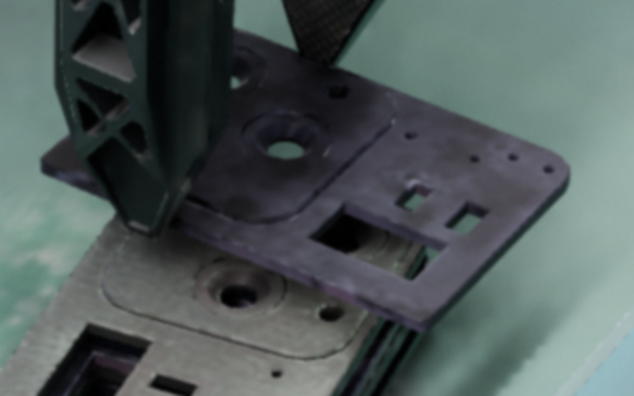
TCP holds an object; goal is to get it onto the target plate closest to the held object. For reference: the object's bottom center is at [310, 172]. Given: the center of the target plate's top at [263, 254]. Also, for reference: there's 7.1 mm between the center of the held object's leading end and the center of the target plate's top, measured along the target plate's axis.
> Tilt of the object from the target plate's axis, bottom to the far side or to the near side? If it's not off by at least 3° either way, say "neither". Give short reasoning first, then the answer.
If it were straight, the object would be seen about 51° from end-on
It's seen about 53° from end-on
Its tail end leans 53 - 51 = 2° to the far side, so its bottom points to the near side
Answer: neither
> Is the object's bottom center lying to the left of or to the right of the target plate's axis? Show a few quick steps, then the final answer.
Bottom at [310, 172], target plate at [263, 254]
Gap along the axis ≈ 7.1 mm
Pushed straight on, it lands at [309, 205]
Its miss has a component of 45.8 px right
Scale that way ≈ 6.07 px/mm
Offset = 45.8 / 6.07 = 7.5 mm
Answer: right
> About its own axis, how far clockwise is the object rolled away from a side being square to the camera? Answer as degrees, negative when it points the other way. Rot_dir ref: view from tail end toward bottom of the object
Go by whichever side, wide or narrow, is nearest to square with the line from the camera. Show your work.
Across its bottom, its midline runs from [123, 96] to [506, 252]
Square to the camera, that would run from [83, 164] to [537, 180]
So it's rolled about 31° clockwise
Answer: 31
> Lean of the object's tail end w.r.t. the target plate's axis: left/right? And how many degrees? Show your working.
Bottom at [310, 172]
10 mm back along its center line: [311, 123]
If it were straight, that would be at [310, 124]
The difference has a component of 1.1 px right
At about 6.12 px/mm, that's 1.1 / 6.12 = 0.2 mm
Its tail end leans asin(0.2 / 10) = 1° that way, so its bottom points left
Answer: right, 1°
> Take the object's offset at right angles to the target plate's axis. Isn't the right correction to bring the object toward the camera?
Yes
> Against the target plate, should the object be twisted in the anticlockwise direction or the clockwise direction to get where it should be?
anticlockwise
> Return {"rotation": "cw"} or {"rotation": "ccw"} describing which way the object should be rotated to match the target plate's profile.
{"rotation": "ccw"}
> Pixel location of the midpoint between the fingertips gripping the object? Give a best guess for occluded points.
[218, 137]
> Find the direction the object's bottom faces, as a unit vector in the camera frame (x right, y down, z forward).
[-0.01, 0.79, 0.62]
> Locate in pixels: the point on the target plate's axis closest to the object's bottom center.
[263, 220]
